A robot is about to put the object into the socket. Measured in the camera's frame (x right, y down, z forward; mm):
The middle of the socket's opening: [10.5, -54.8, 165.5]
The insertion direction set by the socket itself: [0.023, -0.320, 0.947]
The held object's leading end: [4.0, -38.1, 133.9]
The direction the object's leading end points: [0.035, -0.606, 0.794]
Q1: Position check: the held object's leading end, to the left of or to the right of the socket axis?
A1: Left
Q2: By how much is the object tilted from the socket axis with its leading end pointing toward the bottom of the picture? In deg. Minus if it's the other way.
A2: -19
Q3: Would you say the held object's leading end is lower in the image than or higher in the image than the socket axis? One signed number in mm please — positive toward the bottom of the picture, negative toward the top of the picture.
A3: +6
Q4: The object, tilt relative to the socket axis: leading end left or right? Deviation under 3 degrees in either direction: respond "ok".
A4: ok
